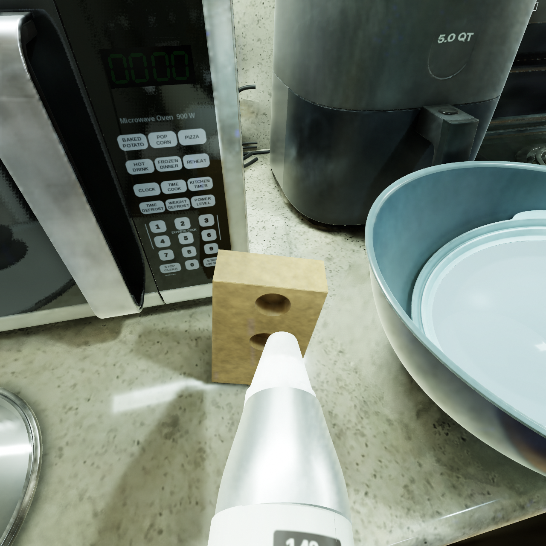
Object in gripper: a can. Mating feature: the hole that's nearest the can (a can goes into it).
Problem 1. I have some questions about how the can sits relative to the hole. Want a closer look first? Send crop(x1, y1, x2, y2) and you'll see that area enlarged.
crop(170, 280, 400, 510)
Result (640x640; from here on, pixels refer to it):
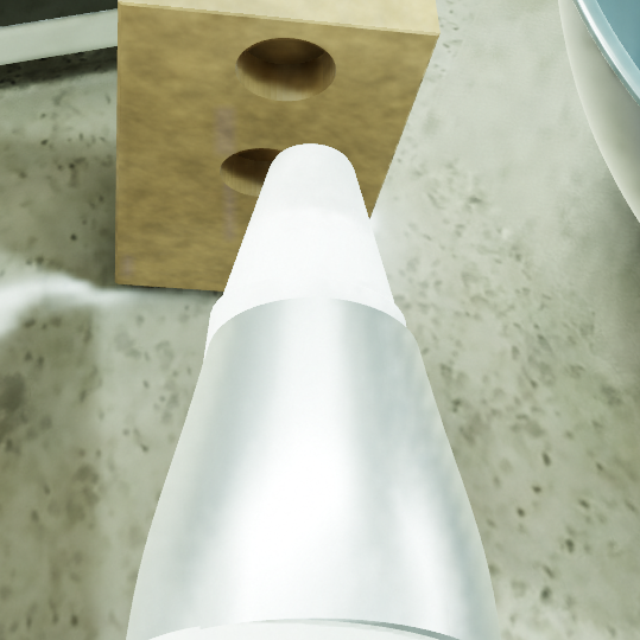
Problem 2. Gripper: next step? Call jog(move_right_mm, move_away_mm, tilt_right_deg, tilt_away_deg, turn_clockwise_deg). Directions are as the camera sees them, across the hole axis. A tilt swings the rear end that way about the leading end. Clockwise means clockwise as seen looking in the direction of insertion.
jog(-5.8, -3.6, 2, 6, 0)
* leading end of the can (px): (312, 163)
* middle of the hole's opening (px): (285, 70)
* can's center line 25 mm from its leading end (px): (310, 263)
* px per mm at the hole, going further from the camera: 2.8
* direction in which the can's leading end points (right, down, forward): [0.04, -0.62, 0.78]
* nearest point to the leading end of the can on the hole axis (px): (285, 154)
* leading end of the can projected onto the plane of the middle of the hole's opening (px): (310, 80)
